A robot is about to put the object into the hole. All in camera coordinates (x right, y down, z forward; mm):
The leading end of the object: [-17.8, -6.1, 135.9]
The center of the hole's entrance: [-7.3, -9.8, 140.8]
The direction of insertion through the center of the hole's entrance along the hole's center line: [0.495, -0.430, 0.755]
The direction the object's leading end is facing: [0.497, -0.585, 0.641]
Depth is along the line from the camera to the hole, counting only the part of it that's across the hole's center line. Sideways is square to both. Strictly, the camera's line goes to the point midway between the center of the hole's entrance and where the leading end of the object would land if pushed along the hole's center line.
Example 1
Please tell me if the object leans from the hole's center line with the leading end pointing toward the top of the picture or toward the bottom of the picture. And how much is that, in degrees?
8° up
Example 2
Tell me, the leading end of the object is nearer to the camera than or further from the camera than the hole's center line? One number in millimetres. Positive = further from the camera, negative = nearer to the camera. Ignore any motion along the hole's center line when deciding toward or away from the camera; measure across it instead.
+5
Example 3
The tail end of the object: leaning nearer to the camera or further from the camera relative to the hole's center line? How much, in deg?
8° further
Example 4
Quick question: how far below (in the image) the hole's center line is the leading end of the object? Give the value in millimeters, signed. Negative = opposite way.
-3
